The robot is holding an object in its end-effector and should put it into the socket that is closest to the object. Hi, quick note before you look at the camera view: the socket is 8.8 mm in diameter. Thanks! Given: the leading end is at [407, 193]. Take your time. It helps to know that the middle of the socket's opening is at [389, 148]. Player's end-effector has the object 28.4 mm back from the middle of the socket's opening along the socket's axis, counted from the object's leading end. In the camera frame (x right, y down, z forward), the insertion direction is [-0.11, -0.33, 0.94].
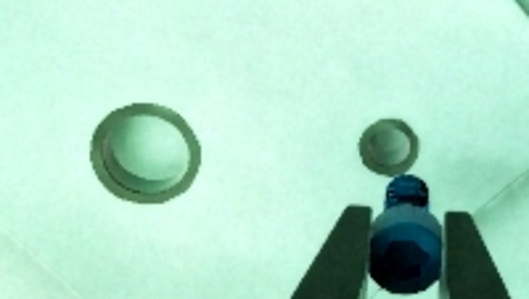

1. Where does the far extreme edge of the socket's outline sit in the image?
[391, 167]
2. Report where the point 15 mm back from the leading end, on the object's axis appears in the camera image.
[406, 226]
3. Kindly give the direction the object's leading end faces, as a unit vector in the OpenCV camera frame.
[-0.04, -0.30, 0.95]
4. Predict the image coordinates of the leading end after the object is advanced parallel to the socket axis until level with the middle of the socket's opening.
[399, 139]
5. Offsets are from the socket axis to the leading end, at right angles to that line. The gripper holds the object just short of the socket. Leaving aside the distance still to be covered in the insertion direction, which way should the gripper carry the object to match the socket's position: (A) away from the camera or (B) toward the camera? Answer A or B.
A
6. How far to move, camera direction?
1 mm away from the camera.
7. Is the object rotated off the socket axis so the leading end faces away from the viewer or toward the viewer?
Away
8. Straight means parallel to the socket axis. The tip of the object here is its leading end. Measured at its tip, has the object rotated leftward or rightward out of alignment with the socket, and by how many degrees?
Rightward, 4°
